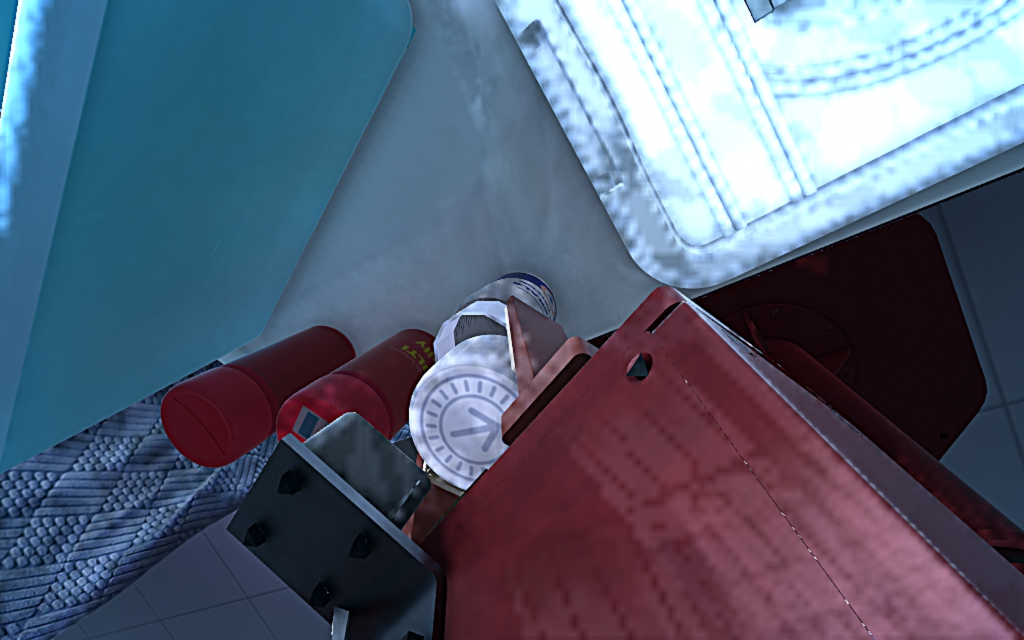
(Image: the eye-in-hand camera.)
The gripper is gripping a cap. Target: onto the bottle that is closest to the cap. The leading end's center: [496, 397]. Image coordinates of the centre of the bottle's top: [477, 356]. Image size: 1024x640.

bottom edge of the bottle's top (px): [478, 398]
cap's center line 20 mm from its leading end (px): [479, 424]
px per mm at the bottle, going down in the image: 2.2
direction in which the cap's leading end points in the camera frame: [0.24, -0.25, 0.94]
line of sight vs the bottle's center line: 27.9 degrees
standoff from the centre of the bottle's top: 0.0307 m
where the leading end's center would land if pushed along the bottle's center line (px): [516, 365]
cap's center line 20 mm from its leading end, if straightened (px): [479, 425]
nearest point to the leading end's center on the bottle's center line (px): [450, 385]
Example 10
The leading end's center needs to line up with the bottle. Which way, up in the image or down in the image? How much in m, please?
up, 0.0026 m
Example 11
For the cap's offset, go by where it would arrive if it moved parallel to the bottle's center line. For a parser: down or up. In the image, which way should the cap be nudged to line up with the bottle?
up
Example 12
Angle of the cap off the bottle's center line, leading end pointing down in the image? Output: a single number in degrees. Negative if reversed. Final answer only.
1.3
